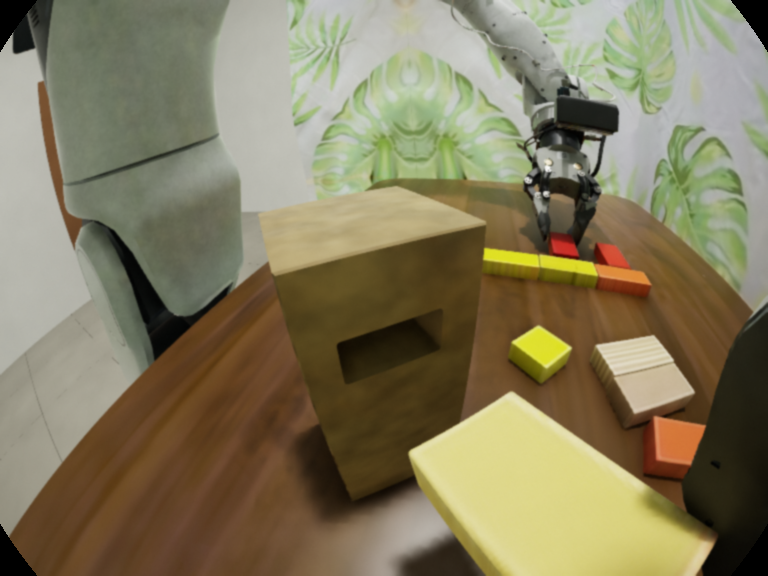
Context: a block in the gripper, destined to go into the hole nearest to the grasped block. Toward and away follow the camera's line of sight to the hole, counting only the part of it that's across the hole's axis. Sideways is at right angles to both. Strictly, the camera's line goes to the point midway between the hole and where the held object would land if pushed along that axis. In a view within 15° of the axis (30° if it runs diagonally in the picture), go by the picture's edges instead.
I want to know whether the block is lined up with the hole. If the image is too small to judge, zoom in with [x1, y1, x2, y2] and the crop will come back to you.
[310, 186, 700, 576]
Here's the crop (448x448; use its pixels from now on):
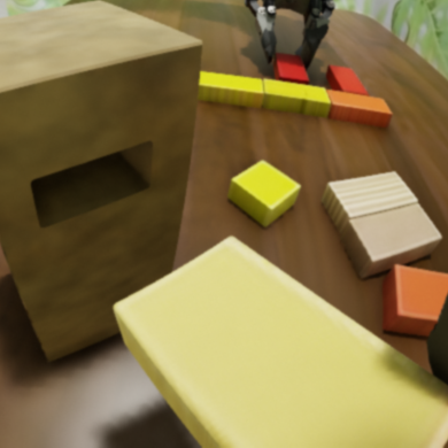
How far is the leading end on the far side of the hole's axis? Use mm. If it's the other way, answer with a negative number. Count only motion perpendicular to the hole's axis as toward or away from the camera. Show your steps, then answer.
Leading end at x=178, y=290, hole at x=96, y=185
Gap along the axis ≈ 27.8 mm
Pushed straight in, it lands at x=116, y=210
Its miss has a component of 31.7 px to the far side
Scale that way ≈ 2.63 px/mm
Offset = 31.7 / 2.63 = 12.1 mm
So: 12.1
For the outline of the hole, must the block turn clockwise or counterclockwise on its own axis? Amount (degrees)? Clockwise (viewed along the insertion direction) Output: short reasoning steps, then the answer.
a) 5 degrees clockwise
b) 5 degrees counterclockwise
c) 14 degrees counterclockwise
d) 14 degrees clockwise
Across its leading end, its midline runs from x=117, y=324 to x=231, y=256
Matched to the hole, that would run from x=116, y=320 to x=231, y=260
So it's rolled about 5° counterclockwise
So: a
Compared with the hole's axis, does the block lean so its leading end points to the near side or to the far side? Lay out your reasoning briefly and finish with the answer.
If it were straight, the block would be seen about 68° from end-on
It's seen about 56° from end-on
Its tail end leans 68 - 56 = 12° to the near side, so its leading end points to the far side
So: far side
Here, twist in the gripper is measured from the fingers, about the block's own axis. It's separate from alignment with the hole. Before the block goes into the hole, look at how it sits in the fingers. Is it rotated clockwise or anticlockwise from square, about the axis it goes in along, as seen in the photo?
It's rotated anticlockwise from square.
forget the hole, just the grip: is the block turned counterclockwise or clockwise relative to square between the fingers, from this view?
counterclockwise
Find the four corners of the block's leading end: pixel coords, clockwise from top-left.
x=110, y=303, x=231, y=232, x=231, y=276, x=123, y=342
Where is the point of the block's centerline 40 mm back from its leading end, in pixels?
x=316, y=422
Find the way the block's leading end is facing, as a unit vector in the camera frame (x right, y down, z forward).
[-0.38, -0.24, 0.89]
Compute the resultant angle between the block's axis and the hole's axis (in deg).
13 degrees
